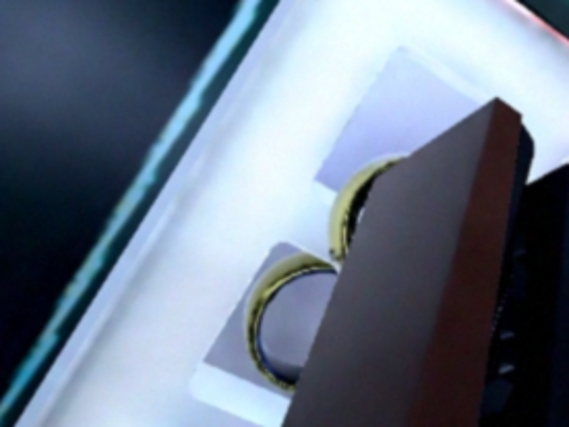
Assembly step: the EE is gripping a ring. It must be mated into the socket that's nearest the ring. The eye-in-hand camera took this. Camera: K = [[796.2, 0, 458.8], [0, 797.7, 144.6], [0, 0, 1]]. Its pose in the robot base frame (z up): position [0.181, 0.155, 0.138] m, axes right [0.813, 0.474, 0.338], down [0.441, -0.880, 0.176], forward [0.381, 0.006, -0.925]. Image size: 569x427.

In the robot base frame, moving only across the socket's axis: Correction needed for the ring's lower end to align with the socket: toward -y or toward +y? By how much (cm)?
1.14 cm +y
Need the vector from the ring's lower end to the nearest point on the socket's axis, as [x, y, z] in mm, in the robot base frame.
[-0.1, 11.4, 0.0]
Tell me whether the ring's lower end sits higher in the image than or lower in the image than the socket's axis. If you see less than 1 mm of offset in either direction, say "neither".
Lower
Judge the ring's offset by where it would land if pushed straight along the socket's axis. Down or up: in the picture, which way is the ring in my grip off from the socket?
down
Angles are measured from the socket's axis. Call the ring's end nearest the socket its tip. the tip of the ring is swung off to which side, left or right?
left
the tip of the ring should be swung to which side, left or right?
right
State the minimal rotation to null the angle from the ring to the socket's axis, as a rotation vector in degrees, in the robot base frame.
[9, -4, 0]
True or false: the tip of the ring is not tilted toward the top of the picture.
True
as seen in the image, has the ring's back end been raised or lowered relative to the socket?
it's been raised.
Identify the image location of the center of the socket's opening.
[425, 157]
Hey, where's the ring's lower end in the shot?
[398, 227]
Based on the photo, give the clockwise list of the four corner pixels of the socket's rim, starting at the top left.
[400, 39], [533, 127], [448, 268], [307, 190]
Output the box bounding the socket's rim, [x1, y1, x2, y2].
[307, 39, 533, 268]
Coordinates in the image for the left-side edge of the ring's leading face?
[325, 237]
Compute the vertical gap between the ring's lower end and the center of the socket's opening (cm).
0.39
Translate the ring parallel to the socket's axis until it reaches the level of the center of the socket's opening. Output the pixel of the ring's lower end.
[391, 221]
